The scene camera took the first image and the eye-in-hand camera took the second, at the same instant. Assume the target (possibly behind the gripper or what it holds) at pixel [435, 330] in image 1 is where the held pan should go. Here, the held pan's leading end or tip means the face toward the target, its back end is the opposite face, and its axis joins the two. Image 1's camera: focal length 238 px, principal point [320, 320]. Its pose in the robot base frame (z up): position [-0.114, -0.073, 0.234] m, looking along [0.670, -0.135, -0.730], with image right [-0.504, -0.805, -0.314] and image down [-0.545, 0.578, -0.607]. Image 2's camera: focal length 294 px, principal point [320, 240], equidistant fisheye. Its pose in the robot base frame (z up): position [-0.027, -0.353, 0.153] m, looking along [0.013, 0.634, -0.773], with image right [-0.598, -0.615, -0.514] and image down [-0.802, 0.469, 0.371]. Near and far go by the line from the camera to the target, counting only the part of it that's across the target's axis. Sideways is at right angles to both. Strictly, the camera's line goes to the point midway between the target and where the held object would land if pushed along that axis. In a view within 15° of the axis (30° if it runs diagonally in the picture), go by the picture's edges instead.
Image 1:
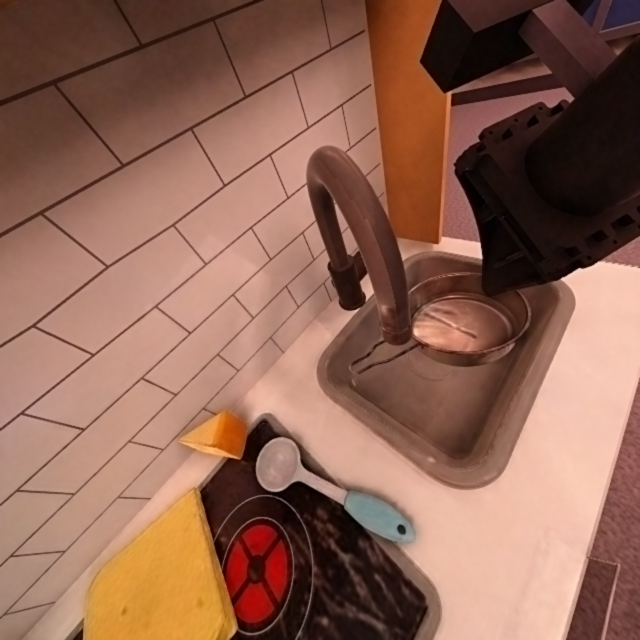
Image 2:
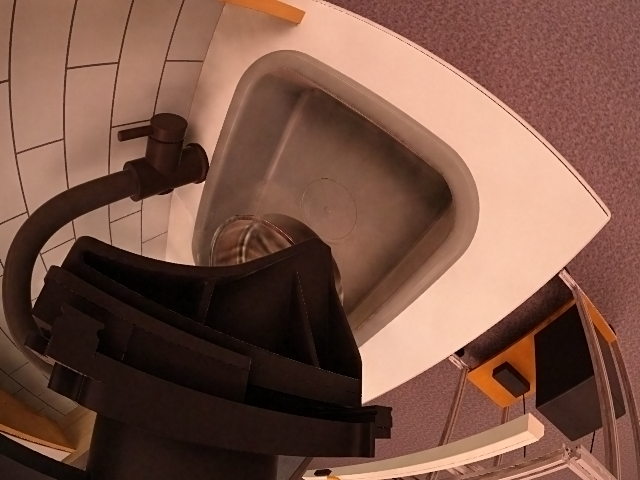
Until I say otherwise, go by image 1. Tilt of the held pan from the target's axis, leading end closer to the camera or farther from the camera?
Closer

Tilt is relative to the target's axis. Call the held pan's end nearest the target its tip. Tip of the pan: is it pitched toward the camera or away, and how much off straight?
Toward, 4°

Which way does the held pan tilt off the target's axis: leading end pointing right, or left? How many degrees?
Right, 3°

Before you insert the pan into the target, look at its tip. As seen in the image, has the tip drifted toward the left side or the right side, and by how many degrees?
The right side, 3 degrees

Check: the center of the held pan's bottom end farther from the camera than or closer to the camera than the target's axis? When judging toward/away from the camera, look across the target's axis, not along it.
Closer

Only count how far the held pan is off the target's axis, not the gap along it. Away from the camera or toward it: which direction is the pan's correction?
Away from the camera.

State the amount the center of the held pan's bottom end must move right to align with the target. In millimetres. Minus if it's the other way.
-19
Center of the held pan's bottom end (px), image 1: [456, 328]
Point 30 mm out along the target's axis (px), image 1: [436, 312]
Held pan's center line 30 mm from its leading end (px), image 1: [458, 306]
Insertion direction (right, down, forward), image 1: [0.31, 0.61, 0.73]
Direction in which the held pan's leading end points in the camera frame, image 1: [0.34, 0.67, 0.66]
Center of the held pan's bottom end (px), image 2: [288, 277]
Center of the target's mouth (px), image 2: [281, 247]
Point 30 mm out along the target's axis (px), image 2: [253, 265]
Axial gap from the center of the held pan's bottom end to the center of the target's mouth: 16 mm
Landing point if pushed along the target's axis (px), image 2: [301, 266]
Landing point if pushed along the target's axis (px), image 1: [455, 338]

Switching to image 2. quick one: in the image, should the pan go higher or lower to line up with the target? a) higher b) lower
a

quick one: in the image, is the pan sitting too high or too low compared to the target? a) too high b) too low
b

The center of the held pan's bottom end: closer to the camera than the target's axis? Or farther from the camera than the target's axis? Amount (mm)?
Closer, 6 mm
